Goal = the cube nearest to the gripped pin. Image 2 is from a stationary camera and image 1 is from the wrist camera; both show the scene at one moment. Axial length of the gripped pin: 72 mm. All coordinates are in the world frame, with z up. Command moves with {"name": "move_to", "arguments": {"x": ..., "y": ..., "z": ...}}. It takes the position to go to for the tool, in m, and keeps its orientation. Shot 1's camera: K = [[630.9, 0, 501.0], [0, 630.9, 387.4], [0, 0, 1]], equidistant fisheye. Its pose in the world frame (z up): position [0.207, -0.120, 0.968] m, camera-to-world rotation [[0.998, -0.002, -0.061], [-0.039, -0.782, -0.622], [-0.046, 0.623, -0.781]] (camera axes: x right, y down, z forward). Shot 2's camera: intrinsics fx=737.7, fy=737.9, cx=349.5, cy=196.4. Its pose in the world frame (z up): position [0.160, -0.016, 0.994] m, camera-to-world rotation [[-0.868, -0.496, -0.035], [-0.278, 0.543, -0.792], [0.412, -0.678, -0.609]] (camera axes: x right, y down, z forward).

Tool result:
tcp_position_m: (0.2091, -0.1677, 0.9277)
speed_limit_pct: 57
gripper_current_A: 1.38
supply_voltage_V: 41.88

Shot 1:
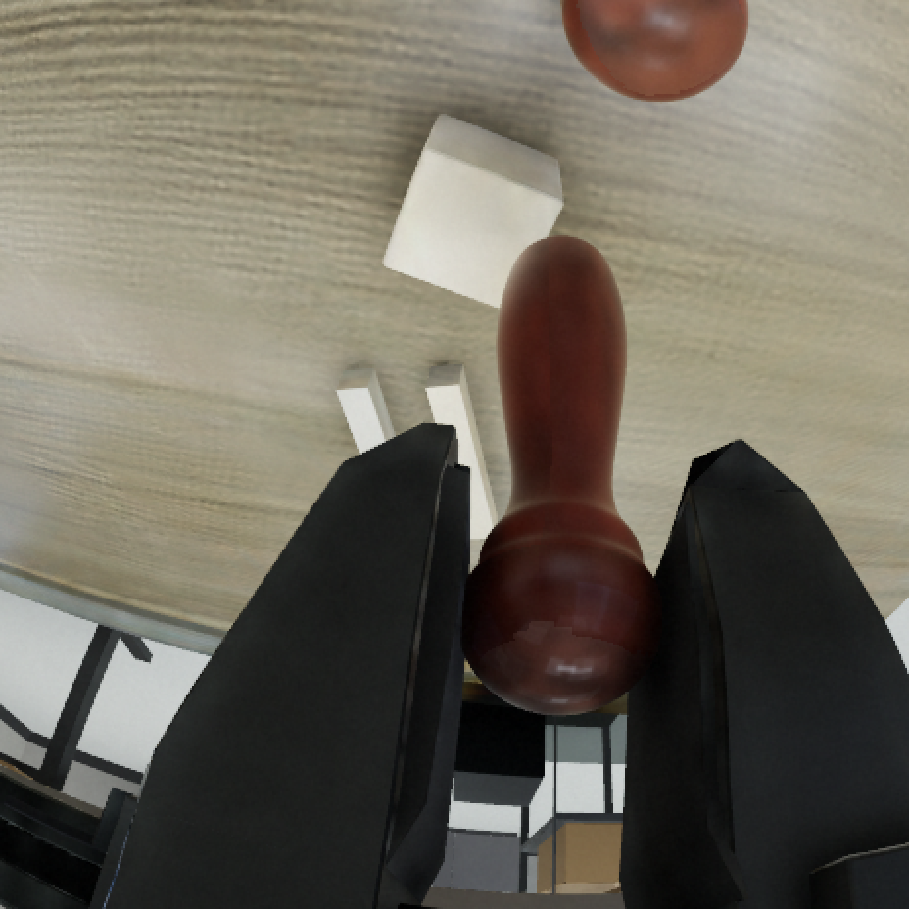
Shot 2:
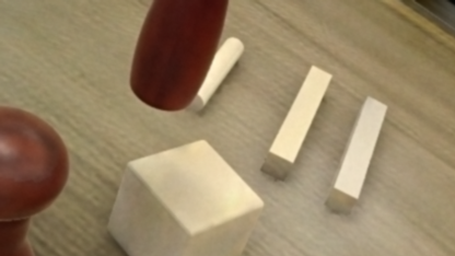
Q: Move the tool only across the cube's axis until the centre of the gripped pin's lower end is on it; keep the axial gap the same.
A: {"name": "move_to", "arguments": {"x": 0.1914, "y": -0.1704, "z": 0.9277}}

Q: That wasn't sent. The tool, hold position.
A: {"name": "move_to", "arguments": {"x": 0.2091, "y": -0.1677, "z": 0.9277}}
